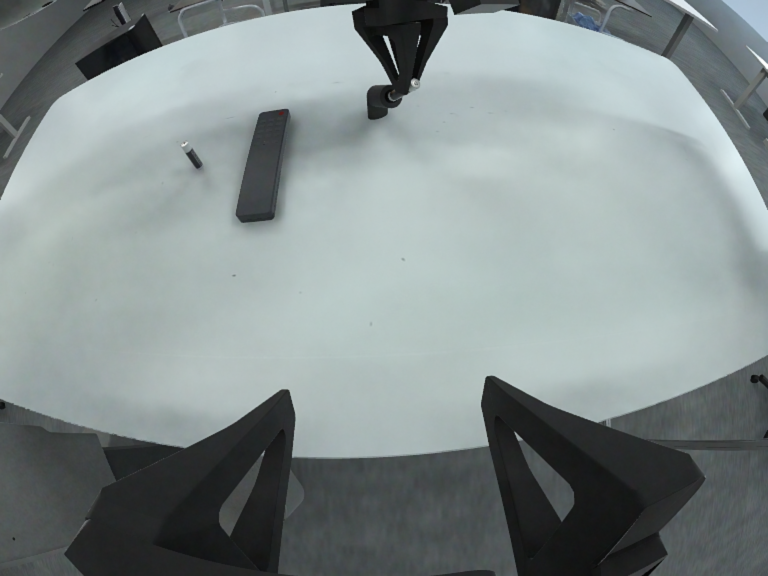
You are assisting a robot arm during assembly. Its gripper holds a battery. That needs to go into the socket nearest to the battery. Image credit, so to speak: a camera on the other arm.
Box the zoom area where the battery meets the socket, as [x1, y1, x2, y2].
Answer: [330, 40, 430, 140]
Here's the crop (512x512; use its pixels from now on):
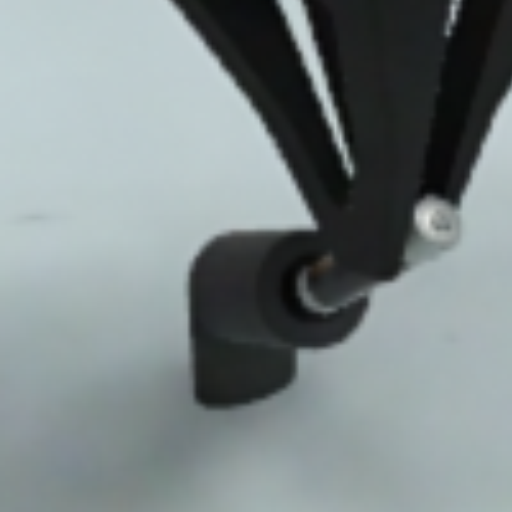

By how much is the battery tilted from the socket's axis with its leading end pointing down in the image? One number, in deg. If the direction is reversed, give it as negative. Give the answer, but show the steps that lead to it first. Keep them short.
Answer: Leading end at (319,290)
30 mm back along its center line: (399,244)
If it were straight, that would be at (388,294)
The difference has a component of 50.8 px up in the image
At about 5.25 px/mm, that's 50.8 / 5.25 = 9.7 mm
Its tail end leans asin(9.7 / 30) = 19° that way, so its leading end points down in the image
So: 19

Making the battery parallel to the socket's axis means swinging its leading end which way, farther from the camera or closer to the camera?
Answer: Farther
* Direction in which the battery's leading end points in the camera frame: [-0.46, -0.20, 0.86]
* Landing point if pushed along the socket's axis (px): (313,290)
